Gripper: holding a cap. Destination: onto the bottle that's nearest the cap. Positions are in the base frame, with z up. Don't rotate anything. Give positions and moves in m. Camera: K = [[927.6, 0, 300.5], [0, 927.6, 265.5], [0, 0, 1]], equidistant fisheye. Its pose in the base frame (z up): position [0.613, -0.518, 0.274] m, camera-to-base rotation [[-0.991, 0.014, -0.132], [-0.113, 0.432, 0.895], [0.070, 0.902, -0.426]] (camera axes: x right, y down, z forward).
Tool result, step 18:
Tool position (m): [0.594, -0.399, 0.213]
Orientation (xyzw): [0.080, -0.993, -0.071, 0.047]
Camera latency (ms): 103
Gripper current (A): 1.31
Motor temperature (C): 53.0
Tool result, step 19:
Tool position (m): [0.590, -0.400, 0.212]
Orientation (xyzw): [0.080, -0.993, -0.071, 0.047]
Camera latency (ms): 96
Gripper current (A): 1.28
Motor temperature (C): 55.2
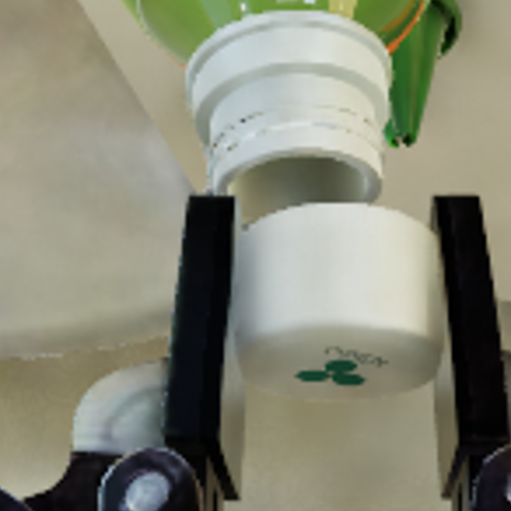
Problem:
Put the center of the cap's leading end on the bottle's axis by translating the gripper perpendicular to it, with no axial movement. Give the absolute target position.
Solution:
[0.595, -0.399, 0.212]
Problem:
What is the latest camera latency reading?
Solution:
96 ms
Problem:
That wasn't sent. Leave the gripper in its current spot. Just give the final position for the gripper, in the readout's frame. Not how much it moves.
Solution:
[0.590, -0.400, 0.212]
